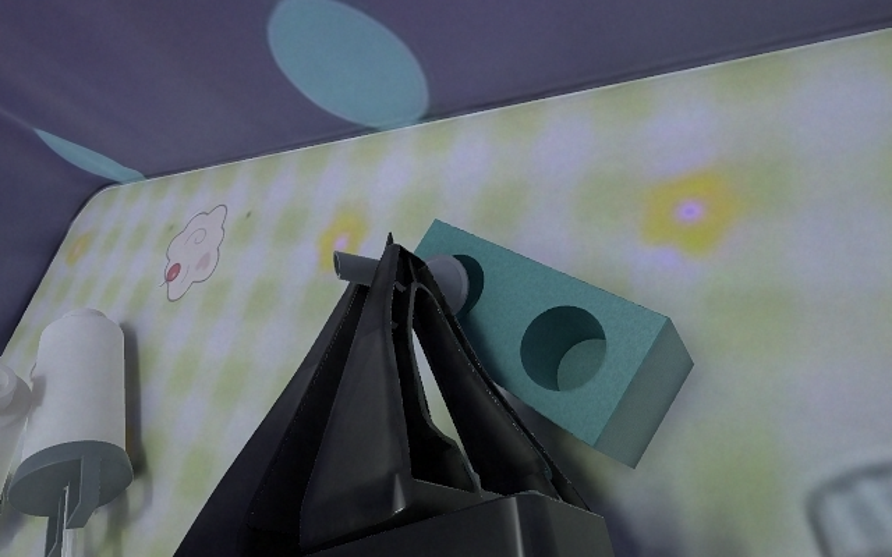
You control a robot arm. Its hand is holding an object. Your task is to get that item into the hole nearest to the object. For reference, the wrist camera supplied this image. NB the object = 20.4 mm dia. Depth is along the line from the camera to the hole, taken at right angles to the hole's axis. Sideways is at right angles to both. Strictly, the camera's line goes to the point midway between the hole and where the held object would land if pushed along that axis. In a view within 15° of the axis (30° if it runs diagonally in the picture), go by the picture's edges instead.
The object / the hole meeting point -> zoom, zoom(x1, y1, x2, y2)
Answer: zoom(260, 70, 520, 330)
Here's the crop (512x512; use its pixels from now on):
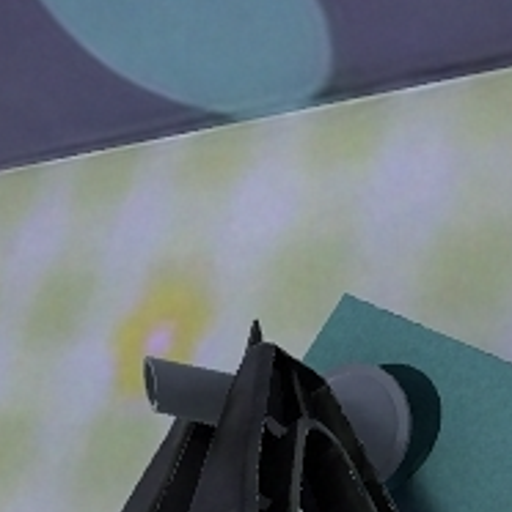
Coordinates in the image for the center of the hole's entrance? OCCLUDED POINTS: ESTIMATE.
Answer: (376, 428)
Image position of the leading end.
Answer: (353, 428)
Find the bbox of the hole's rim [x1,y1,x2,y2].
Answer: [316, 363, 441, 496]
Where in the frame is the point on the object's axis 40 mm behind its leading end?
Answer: (182, 390)
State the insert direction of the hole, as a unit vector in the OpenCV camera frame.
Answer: [0.52, 0.40, 0.76]
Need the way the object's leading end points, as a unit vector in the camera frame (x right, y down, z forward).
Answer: [0.51, 0.13, 0.85]
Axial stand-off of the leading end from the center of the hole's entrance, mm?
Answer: 5.3 mm
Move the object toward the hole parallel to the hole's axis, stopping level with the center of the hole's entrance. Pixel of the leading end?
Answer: (370, 440)
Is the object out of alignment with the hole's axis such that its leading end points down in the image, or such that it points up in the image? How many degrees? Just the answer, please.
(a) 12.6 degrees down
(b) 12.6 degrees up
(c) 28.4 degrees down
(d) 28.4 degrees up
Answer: b
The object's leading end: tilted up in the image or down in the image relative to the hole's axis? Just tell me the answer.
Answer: Up
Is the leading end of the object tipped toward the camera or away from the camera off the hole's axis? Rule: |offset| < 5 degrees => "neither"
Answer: Away
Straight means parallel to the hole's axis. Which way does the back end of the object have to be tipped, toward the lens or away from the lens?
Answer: Away from the lens
